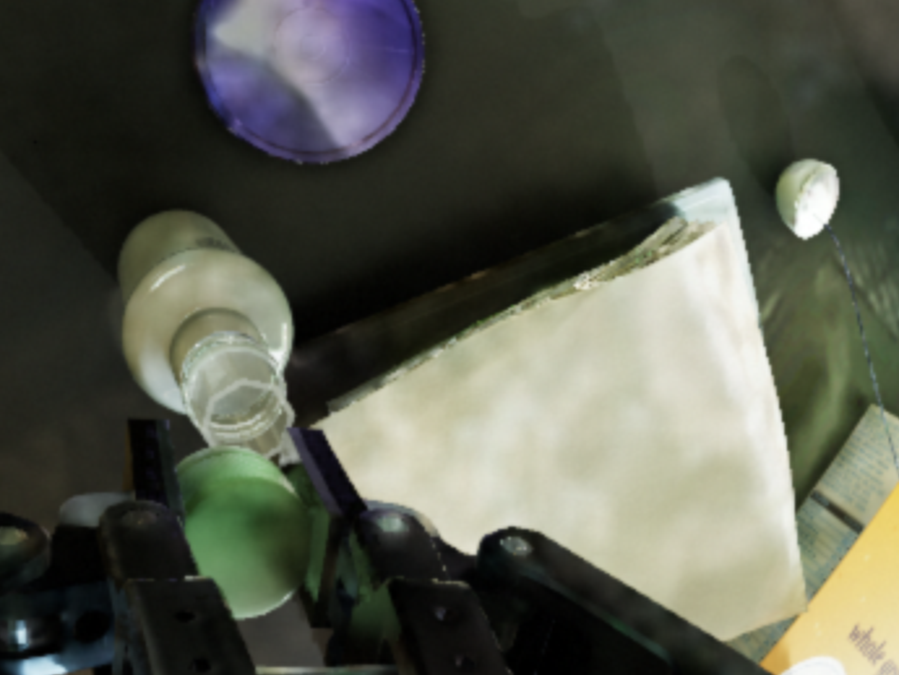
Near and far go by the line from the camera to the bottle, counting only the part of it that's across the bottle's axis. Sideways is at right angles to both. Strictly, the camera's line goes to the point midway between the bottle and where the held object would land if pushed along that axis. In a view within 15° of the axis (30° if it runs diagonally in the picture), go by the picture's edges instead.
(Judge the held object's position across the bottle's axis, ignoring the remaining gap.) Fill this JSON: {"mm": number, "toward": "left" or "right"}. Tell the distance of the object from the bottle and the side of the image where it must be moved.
{"mm": 10.7, "toward": "right"}
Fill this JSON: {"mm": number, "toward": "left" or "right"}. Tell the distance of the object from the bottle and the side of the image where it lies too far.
{"mm": 10.7, "toward": "left"}
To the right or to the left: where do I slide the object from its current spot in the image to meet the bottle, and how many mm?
To the right, 10.7 mm
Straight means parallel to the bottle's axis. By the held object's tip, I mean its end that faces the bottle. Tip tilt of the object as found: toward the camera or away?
As found, the tip is tilted 9° away from the camera.
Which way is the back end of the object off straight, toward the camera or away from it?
Toward the camera, by 9°.
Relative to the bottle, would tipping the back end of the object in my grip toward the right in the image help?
No
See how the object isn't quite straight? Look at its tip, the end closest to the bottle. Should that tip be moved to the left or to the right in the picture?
Right
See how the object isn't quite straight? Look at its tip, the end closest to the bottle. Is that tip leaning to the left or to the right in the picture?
Left
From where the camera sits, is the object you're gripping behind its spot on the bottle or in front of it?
Behind
